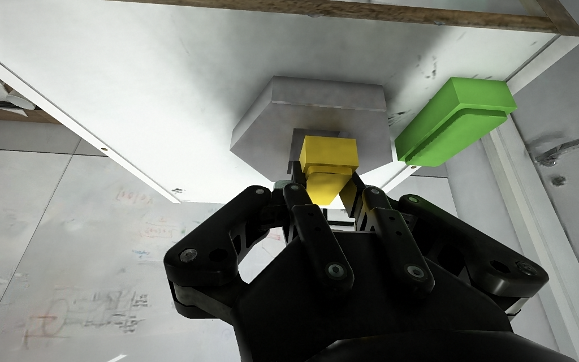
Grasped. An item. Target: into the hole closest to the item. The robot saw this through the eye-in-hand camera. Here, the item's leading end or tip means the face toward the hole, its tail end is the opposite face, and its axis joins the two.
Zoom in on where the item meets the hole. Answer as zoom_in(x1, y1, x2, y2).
zoom_in(290, 80, 430, 220)
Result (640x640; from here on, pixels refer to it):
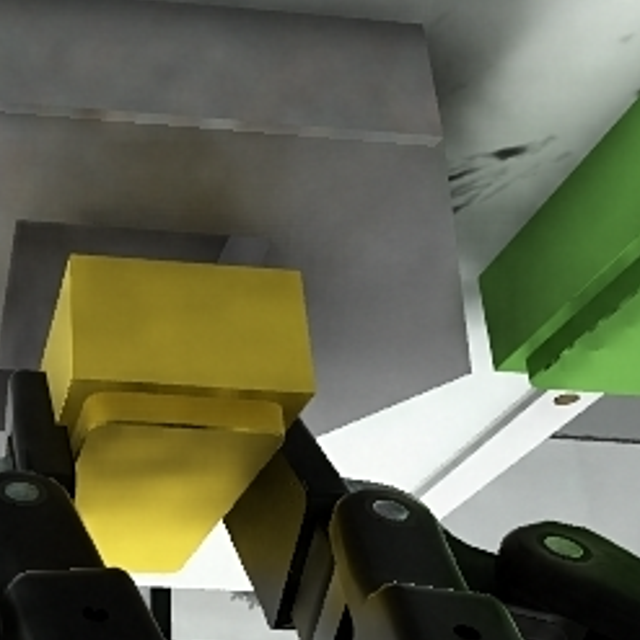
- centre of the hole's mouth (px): (104, 351)
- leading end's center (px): (135, 377)
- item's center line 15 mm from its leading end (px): (139, 460)
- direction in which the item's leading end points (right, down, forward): [0.02, -0.91, 0.42]
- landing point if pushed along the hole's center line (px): (135, 340)

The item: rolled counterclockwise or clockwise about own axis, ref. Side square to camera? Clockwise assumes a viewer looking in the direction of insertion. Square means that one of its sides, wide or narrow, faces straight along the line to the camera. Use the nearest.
clockwise

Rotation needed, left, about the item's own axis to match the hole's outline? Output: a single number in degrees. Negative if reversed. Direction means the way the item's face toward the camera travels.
1

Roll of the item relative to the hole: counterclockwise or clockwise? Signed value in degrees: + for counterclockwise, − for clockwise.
-1

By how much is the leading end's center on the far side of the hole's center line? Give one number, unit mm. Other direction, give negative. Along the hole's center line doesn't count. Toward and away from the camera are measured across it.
-3

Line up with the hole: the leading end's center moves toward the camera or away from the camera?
away

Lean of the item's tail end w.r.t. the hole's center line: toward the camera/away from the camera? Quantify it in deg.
1 deg toward

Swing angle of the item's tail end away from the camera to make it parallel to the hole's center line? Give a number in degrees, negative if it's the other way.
1
